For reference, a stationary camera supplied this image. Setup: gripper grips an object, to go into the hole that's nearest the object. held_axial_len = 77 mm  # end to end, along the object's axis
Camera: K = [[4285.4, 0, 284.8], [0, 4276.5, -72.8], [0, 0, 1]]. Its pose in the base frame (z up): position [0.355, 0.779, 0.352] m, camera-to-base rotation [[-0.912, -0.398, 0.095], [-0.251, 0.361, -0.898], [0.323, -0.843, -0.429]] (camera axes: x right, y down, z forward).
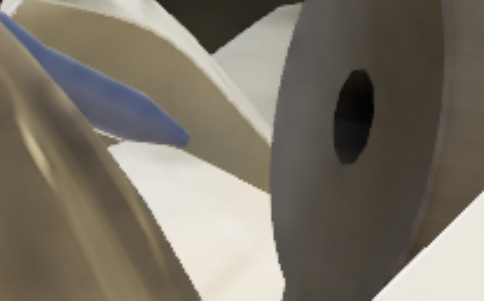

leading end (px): (185, 139)
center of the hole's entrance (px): (353, 116)
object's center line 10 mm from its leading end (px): (113, 108)
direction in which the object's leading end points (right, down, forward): [0.80, 0.38, 0.46]
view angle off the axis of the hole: 66.9 degrees
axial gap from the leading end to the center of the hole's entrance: 22 mm
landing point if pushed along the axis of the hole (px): (357, 166)
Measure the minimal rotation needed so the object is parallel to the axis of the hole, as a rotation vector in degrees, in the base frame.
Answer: [-7, 13, 1]
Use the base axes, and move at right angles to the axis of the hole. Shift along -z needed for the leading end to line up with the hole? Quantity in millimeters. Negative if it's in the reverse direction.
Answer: -3
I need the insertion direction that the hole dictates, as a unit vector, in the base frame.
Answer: [-0.86, -0.50, 0.00]
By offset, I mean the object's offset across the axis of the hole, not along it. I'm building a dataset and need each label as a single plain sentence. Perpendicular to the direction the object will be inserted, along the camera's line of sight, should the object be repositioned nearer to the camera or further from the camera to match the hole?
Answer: It should be repositioned further from the camera.
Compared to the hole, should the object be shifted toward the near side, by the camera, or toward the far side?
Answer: Toward the far side, 4 mm.
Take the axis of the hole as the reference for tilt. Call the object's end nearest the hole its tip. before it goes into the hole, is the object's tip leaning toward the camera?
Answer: no
